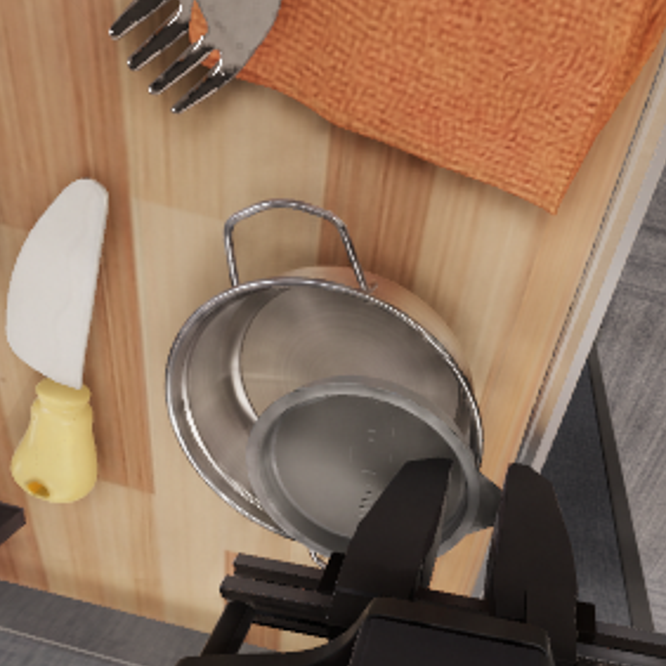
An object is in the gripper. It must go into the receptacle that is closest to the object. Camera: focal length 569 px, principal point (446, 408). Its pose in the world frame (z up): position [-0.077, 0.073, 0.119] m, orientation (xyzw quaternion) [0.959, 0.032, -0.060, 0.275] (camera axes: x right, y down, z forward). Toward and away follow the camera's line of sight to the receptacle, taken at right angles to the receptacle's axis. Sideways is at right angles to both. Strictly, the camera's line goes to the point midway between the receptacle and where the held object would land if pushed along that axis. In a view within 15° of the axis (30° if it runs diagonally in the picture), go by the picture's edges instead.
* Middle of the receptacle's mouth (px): (320, 434)
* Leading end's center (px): (368, 468)
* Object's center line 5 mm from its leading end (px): (364, 479)
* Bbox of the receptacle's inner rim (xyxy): [169, 286, 475, 547]
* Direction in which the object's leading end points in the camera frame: [0.14, -0.52, 0.84]
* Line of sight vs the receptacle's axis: 40°
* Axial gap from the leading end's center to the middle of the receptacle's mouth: 11 mm
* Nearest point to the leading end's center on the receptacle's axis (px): (308, 457)
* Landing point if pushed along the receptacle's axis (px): (377, 445)
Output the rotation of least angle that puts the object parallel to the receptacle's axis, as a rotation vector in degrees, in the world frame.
[0, 0, 0]
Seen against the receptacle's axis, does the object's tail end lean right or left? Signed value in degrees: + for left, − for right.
0
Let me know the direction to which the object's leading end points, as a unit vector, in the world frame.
[0.00, 0.00, -1.00]
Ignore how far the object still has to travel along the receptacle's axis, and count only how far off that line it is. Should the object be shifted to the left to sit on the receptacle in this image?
Yes
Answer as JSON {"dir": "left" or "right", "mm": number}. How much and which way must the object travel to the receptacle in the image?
{"dir": "left", "mm": 17}
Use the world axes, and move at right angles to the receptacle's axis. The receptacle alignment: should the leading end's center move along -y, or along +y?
+y
